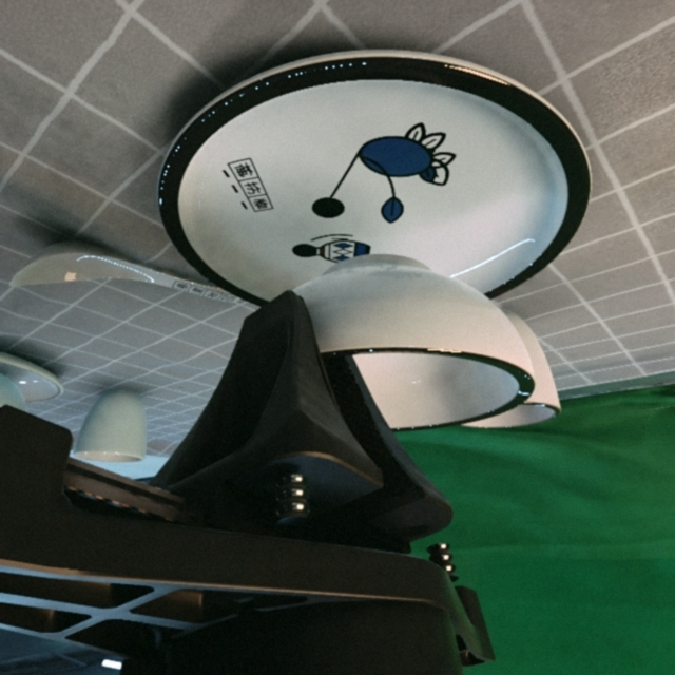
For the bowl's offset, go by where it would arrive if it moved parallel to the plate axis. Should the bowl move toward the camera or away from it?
away

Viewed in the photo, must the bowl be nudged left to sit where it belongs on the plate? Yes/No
Yes

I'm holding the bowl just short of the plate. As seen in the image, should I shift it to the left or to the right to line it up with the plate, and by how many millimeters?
To the left, 4.2 mm
